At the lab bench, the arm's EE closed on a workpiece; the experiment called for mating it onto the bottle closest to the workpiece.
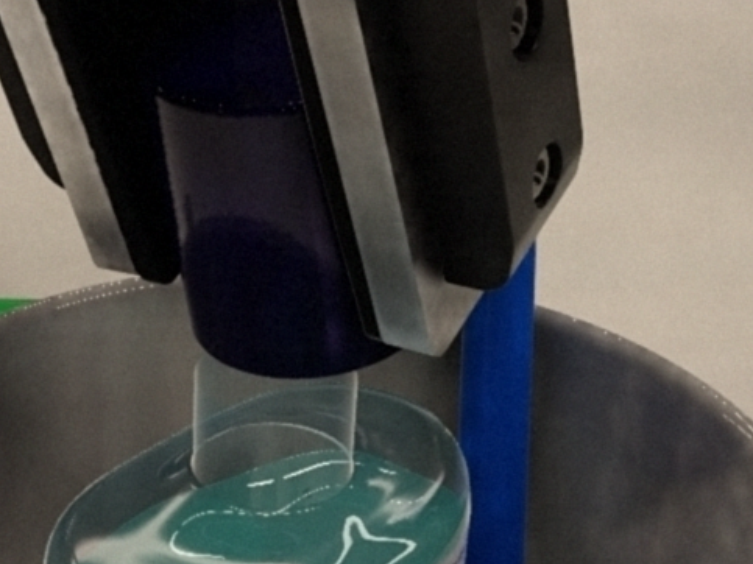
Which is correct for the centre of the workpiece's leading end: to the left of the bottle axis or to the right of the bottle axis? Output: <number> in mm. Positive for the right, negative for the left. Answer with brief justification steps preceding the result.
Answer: Leading end at (314, 306), bottle at (270, 463)
Gap along the axis ≈ 17.3 mm
Pushed straight on, it lands at (305, 468)
Its miss has a component of 35.4 px to the right
Scale that way ≈ 10.54 px/mm
Offset = 35.4 / 10.54 = 3.4 mm
Answer: +3.4
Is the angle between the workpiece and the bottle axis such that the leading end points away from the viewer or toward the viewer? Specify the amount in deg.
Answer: 7° away
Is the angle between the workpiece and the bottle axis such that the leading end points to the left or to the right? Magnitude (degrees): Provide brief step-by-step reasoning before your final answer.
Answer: Leading end at (314, 306)
20 mm back along its center line: (286, 109)
If it were straight, that would be at (326, 96)
The difference has a component of 39.3 px to the left
At about 11.94 px/mm, that's 39.3 / 11.94 = 3.3 mm
Its tail end leans asin(3.3 / 20) = 9° that way, so its leading end points to the right
Answer: 9° right
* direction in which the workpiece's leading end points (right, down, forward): [0.09, 0.78, 0.63]
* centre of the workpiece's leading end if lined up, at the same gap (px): (277, 301)
